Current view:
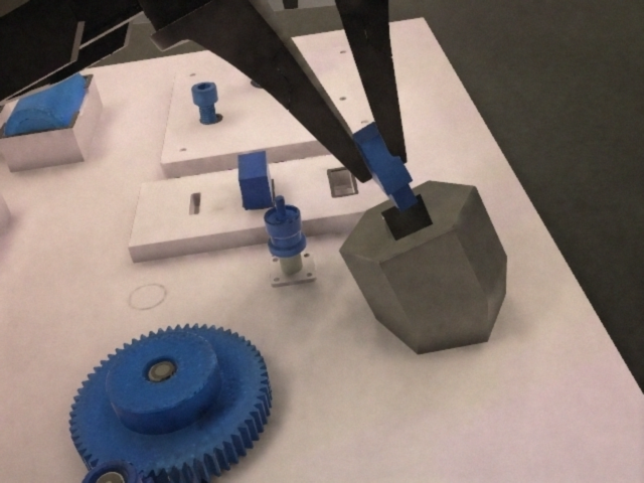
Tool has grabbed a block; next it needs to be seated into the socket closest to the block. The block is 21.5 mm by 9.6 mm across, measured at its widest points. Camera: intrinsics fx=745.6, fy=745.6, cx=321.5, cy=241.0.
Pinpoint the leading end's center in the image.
(399, 196)

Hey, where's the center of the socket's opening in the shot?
(405, 217)

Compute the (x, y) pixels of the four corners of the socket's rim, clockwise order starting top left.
(381, 212), (420, 193), (433, 223), (390, 244)

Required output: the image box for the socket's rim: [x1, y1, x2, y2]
[381, 193, 433, 244]

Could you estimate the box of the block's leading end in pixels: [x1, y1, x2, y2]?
[381, 180, 418, 212]

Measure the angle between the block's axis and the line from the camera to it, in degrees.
58 degrees

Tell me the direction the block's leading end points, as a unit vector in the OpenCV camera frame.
[0.45, 0.72, 0.52]

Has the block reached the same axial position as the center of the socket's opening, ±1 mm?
No

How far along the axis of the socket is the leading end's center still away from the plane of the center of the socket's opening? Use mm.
5.9 mm

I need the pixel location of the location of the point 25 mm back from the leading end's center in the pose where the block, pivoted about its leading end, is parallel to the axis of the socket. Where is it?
(367, 131)

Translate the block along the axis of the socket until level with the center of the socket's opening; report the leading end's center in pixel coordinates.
(406, 210)

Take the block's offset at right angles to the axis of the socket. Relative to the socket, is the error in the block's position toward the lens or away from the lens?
Away from the lens

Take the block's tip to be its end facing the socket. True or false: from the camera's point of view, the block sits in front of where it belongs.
False

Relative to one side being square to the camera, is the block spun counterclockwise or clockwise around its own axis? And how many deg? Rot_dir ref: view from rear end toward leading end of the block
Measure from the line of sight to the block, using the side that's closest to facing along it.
Counterclockwise, 8 degrees

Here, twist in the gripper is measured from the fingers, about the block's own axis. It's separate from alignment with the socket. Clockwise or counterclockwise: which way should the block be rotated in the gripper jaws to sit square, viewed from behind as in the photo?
Clockwise

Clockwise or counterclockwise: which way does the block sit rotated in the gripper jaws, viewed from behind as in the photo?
Counterclockwise

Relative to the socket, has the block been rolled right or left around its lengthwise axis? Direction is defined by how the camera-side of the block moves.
Right

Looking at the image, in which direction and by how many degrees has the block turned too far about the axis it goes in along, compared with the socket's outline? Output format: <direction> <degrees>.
counterclockwise 10

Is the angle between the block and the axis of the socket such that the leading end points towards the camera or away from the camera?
Away

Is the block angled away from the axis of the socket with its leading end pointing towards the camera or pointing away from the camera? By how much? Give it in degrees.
Away, 10 degrees

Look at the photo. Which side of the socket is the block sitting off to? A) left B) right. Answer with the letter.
B

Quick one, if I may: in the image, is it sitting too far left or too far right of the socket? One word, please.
right

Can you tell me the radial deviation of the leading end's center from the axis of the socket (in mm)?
5.5 mm
